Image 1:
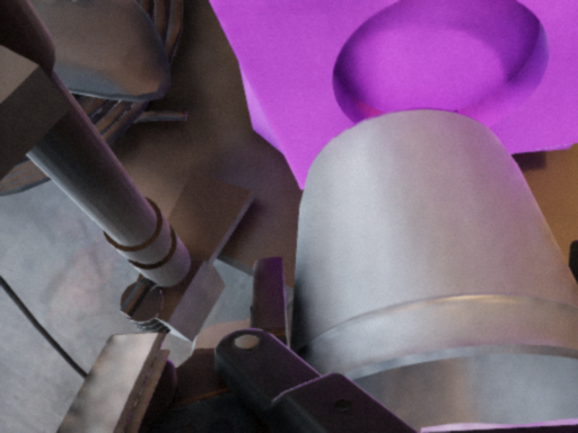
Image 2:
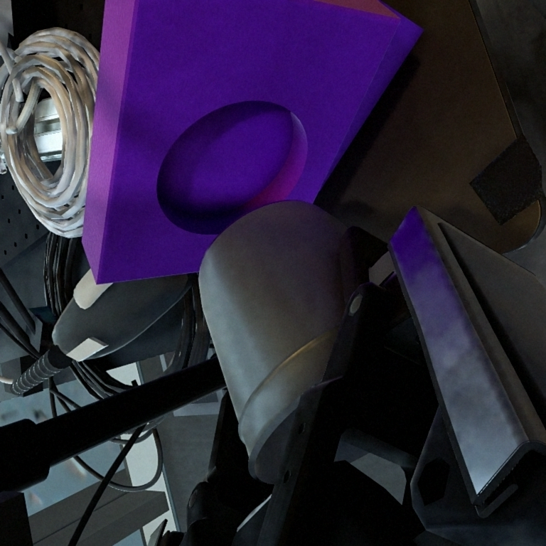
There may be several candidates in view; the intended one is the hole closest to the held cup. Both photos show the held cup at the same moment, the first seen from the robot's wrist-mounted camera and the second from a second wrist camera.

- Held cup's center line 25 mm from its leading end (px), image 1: [417, 246]
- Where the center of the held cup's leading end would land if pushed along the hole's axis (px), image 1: [393, 91]
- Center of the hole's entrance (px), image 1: [437, 76]
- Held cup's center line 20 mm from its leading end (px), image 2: [289, 293]
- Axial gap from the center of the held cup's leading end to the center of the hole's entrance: 33 mm

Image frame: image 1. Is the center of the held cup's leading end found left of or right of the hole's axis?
Left

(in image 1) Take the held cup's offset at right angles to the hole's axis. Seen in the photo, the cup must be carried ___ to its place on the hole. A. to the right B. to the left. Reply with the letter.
A

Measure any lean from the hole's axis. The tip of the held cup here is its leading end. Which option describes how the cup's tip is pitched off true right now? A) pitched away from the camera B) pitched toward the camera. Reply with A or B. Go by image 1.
A

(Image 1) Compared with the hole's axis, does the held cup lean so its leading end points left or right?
Left

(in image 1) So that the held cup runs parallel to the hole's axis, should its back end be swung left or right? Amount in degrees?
3° left
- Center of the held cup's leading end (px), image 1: [403, 174]
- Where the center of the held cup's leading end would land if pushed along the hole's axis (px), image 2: [232, 202]
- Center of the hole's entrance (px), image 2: [235, 174]
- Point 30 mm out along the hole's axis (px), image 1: [450, 151]
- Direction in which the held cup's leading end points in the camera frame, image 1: [-0.05, -0.81, 0.58]

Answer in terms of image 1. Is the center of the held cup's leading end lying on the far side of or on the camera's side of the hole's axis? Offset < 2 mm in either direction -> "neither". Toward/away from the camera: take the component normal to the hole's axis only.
Far side

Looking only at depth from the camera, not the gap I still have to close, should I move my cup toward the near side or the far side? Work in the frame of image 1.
Toward the near side.
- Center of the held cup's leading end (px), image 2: [266, 257]

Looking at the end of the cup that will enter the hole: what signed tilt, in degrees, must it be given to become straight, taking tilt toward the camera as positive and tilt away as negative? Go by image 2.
4°

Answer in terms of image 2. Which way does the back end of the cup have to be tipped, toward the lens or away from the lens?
Away from the lens

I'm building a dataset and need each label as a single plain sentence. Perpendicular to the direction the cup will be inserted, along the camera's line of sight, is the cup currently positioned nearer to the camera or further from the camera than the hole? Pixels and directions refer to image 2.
It is positioned further from the camera.

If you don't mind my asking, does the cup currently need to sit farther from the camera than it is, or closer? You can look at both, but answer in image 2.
closer
